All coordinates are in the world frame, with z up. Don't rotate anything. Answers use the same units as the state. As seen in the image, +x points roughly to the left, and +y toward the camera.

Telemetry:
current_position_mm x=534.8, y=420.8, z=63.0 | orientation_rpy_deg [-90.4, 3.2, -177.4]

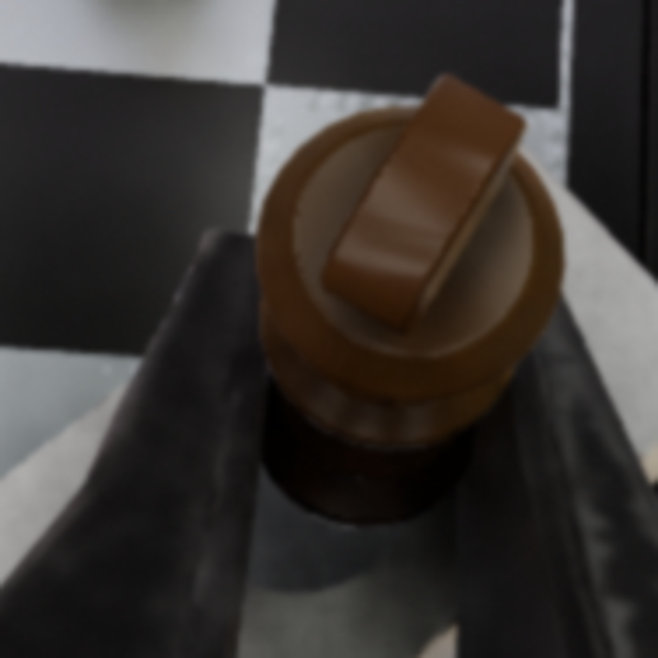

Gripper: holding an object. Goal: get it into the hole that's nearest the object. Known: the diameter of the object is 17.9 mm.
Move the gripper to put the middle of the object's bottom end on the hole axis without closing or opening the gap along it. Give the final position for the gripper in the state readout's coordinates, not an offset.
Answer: x=539.7, y=424.5, z=63.0

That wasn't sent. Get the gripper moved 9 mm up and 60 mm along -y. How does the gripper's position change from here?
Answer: x=0.0, y=-60.0, z=9.0
